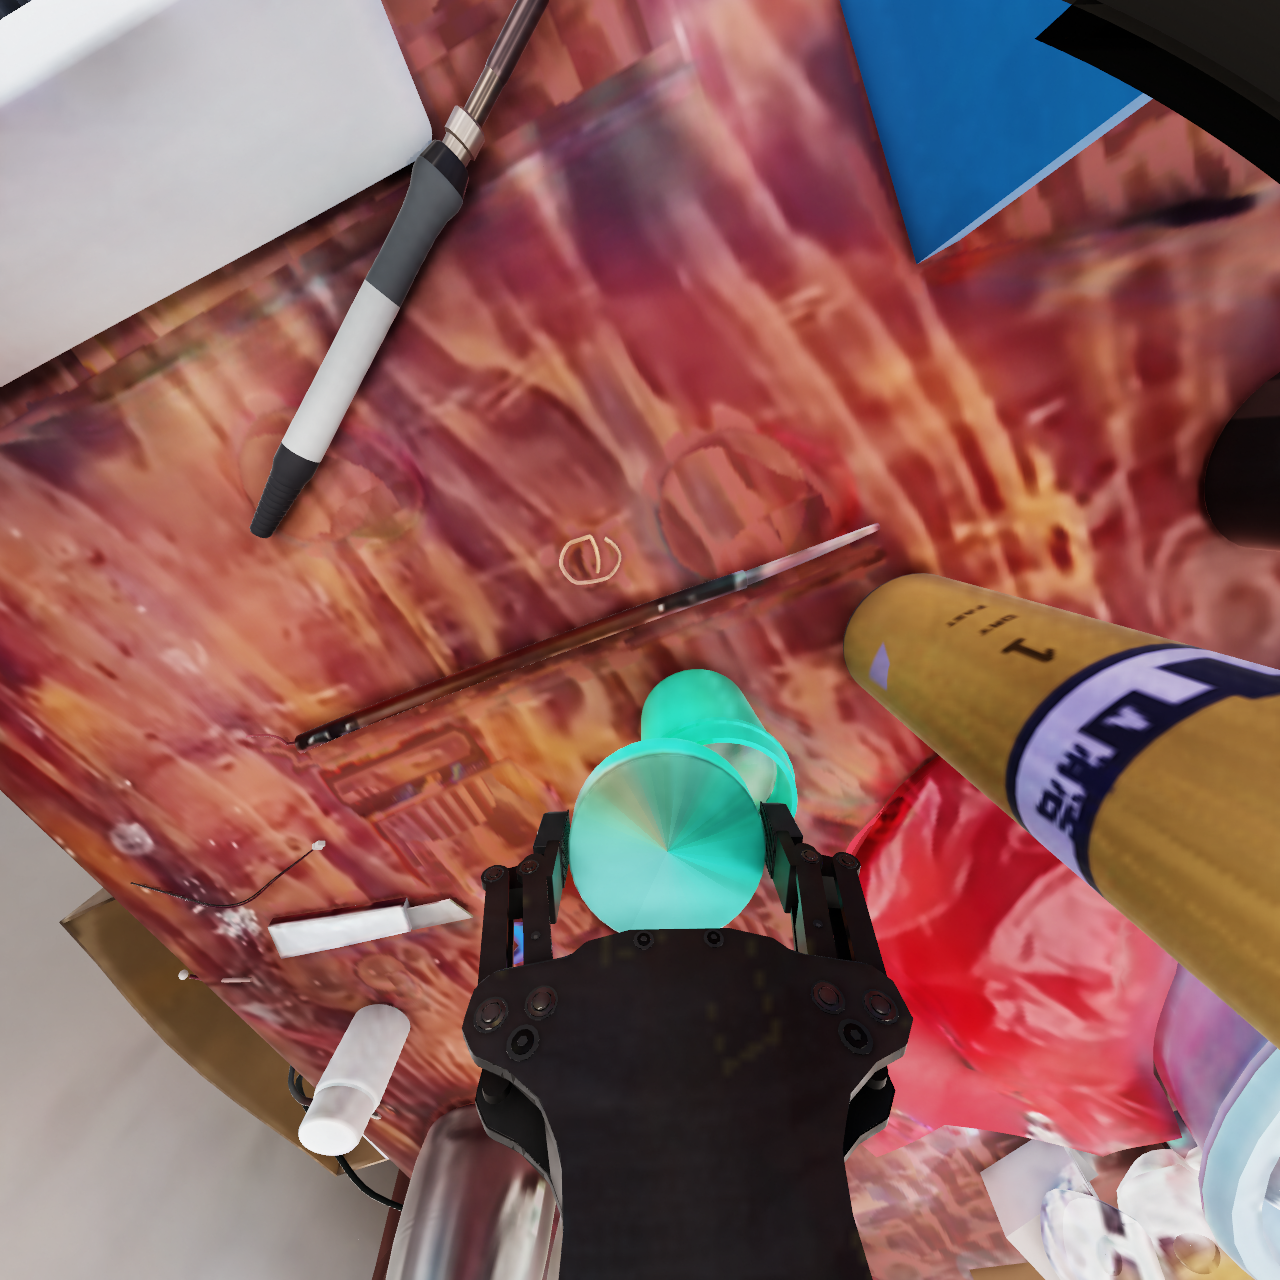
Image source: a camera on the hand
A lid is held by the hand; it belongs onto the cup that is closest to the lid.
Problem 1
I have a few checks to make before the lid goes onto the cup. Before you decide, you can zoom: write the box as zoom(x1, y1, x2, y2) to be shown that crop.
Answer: zoom(440, 560, 930, 1050)
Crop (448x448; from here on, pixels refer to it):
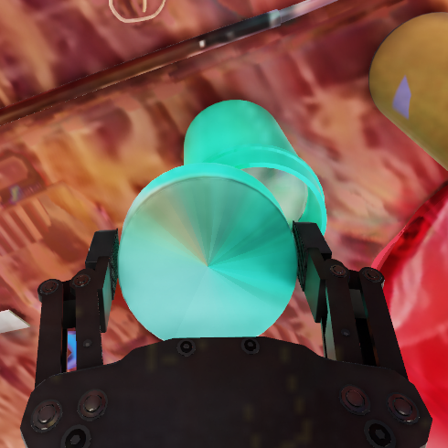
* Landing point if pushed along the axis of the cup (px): [203, 229]
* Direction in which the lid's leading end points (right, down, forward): [-0.01, -0.07, 1.00]
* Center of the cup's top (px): [255, 226]
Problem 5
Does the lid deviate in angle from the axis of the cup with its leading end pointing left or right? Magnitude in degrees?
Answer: Left, 2°
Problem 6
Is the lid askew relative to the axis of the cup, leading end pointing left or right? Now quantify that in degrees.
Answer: Left, 2°
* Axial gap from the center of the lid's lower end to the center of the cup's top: 9 mm
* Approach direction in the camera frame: [-0.02, -0.31, 0.95]
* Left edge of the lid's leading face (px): [122, 260]
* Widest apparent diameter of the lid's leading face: 169 px
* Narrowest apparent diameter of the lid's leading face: 162 px
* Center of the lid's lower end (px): [205, 245]
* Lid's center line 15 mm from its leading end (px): [207, 265]
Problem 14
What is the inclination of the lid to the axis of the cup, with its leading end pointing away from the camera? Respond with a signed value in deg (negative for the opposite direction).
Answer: 14
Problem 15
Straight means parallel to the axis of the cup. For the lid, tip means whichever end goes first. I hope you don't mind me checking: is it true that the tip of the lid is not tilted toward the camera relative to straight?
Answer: Yes
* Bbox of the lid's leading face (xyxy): [120, 162, 289, 325]
